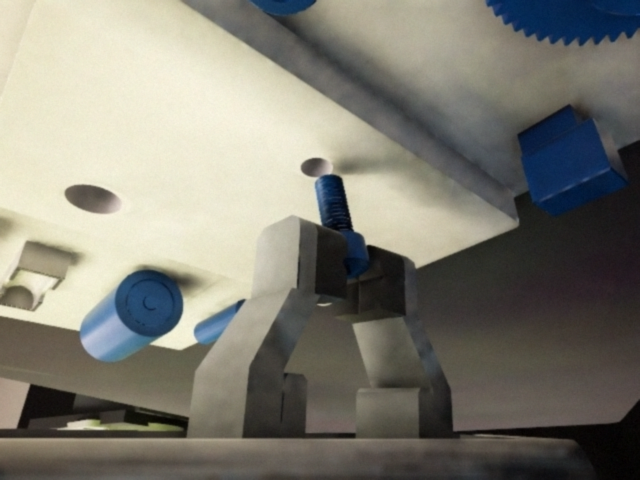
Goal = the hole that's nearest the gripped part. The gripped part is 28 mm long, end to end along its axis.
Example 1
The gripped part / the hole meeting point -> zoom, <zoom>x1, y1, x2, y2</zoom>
<zoom>230, 110, 370, 250</zoom>
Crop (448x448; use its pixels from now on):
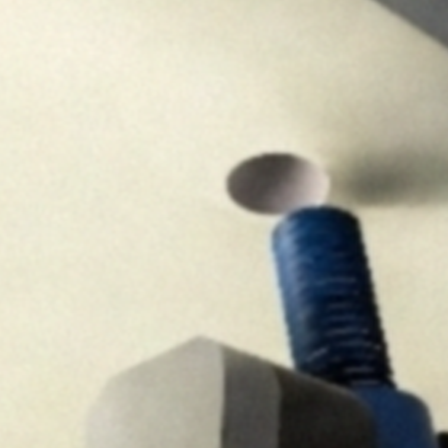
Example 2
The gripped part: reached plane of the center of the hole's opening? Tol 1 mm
No
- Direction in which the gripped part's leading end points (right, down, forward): [-0.15, -0.85, 0.50]
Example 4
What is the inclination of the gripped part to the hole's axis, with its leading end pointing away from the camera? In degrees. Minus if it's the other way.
1
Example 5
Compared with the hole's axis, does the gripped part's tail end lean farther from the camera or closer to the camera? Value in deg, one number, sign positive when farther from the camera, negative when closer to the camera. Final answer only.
-1
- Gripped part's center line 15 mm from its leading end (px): [343, 373]
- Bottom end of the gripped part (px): [315, 230]
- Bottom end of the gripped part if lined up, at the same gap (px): [277, 233]
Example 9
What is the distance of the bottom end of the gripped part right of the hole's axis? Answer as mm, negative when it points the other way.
3.3
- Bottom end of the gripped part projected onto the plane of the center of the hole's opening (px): [314, 183]
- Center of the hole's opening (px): [277, 186]
